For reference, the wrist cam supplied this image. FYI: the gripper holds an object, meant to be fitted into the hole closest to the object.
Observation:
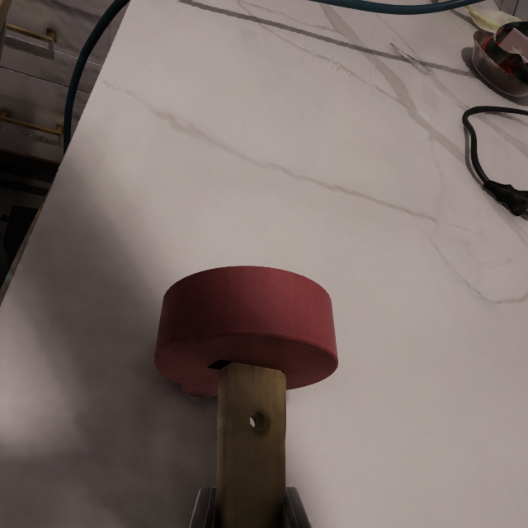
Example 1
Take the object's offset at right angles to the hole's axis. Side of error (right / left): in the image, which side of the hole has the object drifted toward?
Right
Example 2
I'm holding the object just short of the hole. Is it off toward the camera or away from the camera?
It's off toward the camera.
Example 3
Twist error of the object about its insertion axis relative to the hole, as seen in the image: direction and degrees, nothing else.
counterclockwise 3.8°
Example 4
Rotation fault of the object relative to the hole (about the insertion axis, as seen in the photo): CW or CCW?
CCW
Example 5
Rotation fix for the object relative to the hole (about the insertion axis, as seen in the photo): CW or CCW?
CW
